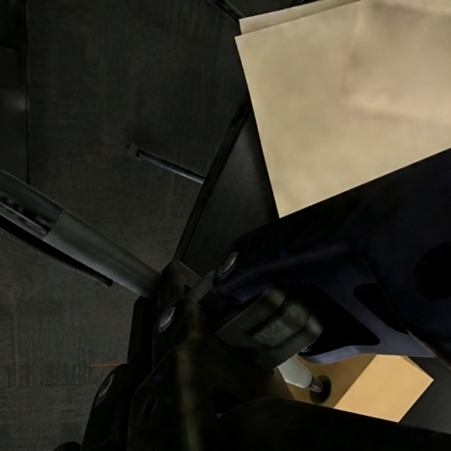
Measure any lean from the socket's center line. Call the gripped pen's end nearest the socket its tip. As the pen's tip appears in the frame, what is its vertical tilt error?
Tip tilted down

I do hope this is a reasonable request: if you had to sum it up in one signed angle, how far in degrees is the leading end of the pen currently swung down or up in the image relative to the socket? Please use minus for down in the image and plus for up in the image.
-1.6°

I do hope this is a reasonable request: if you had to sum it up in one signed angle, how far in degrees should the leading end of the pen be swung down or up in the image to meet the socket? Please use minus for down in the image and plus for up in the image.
+1.6°

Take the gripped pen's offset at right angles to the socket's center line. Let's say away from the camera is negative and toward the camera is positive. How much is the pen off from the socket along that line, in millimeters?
+1.7 mm

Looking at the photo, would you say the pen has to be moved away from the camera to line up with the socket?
Yes

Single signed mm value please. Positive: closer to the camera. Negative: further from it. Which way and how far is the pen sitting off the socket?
1.7

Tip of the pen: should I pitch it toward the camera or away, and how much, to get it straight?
Toward, 2.3°

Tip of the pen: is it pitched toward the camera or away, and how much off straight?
Away, 2.3°
